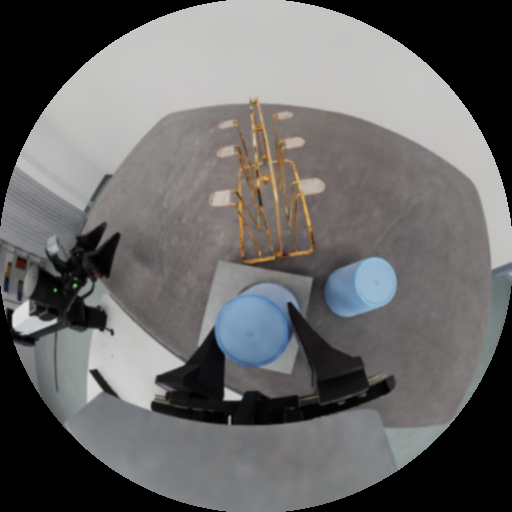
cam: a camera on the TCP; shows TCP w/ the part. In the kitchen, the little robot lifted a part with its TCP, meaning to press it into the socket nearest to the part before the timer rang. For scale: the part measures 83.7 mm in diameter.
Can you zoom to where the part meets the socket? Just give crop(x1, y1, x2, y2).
crop(210, 270, 340, 400)
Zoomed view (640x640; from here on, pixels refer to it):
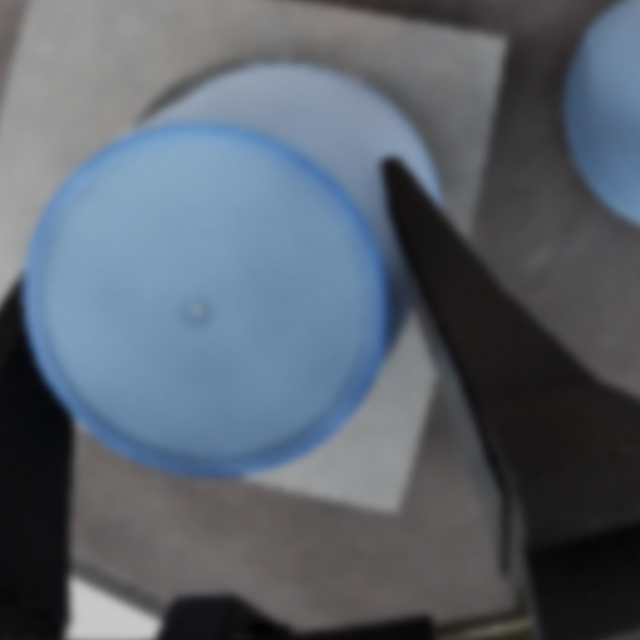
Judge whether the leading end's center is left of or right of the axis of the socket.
Right
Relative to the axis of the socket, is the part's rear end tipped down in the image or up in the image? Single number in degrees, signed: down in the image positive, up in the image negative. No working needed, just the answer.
5
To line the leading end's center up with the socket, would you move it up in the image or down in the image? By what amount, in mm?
2.6 mm up
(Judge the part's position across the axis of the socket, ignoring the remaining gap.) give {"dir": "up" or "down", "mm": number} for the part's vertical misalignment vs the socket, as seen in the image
{"dir": "down", "mm": 2.6}
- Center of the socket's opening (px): [257, 208]
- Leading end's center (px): [283, 218]
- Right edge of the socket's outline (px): [413, 205]
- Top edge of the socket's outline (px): [256, 57]
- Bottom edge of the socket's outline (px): [257, 359]
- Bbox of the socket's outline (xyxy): [108, 57, 412, 359]
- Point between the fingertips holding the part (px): [222, 210]
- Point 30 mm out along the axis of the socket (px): [238, 211]
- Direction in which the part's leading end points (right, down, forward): [0.18, 0.20, 0.96]
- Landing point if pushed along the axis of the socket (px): [286, 217]
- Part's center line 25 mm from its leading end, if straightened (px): [270, 222]
